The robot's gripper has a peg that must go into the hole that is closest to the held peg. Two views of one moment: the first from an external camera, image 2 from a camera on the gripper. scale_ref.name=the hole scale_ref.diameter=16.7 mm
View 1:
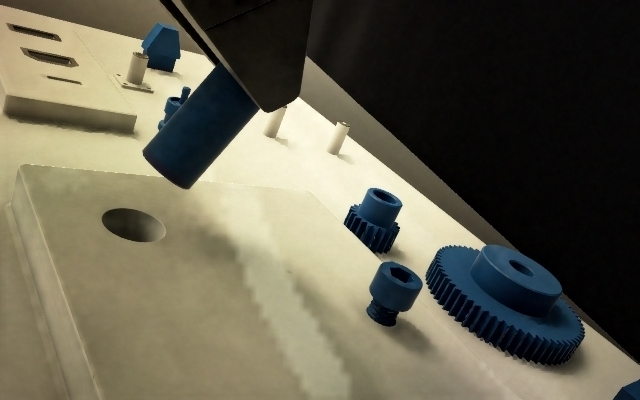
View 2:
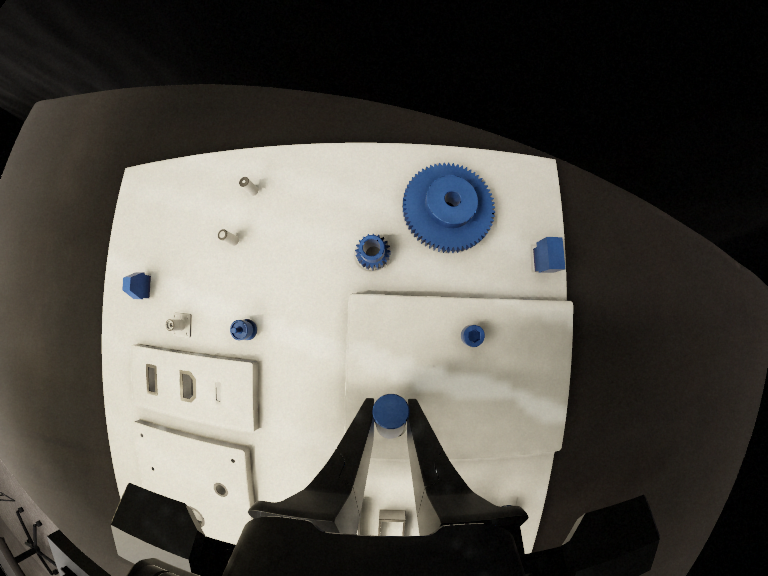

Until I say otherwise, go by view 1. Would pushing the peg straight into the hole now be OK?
No. Tilt the peg's tail end 23° left and 12° toward the camera, pivoting on its leading end. Shift the peg 4 mm left and 4 mm toward the camera. Then slide it straight in.

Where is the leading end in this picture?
(165, 171)

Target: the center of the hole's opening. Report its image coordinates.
(134, 224)

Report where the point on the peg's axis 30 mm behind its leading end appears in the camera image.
(238, 87)

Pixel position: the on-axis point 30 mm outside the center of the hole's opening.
(164, 124)

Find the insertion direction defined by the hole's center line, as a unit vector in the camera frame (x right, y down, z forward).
[-0.37, 0.86, 0.36]

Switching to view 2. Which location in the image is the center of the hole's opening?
(393, 425)

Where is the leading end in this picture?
(390, 425)

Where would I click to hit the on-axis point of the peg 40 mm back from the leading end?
(390, 414)

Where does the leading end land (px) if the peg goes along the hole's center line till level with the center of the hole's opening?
(390, 417)

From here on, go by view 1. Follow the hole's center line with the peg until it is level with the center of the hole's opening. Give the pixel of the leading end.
(149, 220)

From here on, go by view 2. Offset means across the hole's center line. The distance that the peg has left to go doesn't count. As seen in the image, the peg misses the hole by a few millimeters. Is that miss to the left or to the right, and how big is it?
To the left, 2 mm

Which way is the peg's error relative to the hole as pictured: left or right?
Left
